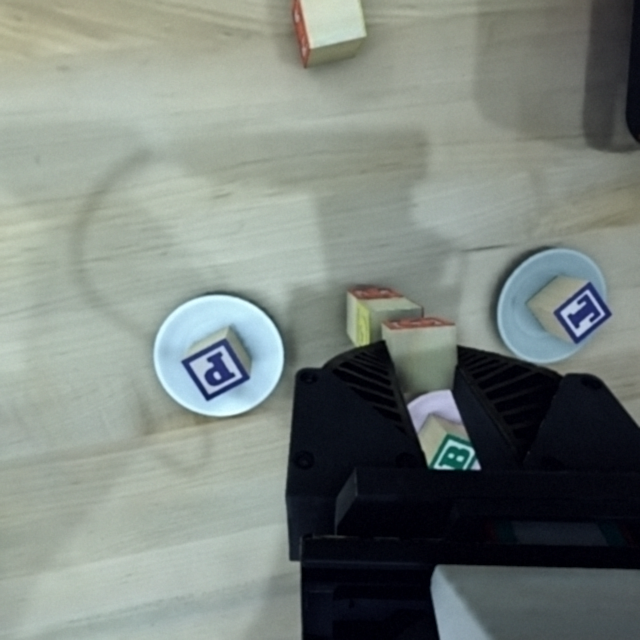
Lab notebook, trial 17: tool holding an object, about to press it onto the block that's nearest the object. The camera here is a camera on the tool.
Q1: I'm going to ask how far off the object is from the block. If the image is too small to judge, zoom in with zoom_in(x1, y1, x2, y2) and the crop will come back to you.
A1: zoom_in(360, 290, 480, 410)
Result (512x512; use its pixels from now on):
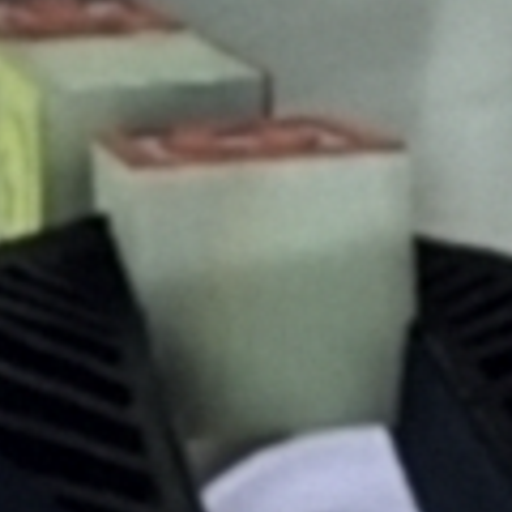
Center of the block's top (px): (155, 195)
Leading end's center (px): (217, 245)
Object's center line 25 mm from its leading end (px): (267, 287)
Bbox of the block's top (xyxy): [38, 75, 272, 312]
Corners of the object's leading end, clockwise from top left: (91, 132), (330, 114), (341, 357), (105, 374)
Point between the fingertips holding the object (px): (246, 223)
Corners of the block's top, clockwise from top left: (38, 91), (272, 75), (267, 293), (40, 312)
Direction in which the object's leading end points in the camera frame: [0.01, -0.11, 0.99]
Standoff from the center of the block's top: 7.3 mm
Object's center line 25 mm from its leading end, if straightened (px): (296, 315)
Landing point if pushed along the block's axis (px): (197, 228)
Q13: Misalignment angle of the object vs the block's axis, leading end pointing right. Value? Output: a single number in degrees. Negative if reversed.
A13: 7.5
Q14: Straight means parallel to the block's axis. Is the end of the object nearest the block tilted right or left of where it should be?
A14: right
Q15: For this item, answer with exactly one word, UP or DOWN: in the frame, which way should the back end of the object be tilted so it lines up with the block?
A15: DOWN
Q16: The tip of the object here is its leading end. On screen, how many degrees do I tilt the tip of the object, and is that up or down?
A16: 7.2°, up
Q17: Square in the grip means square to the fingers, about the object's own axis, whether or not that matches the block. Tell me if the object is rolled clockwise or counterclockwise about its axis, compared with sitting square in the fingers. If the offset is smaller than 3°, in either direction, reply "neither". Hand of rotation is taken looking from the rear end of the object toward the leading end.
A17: Counterclockwise
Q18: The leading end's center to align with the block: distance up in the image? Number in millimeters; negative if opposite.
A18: 4.5
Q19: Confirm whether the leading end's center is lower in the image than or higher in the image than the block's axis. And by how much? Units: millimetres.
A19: Lower, 4.5 mm
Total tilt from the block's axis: 10.4°
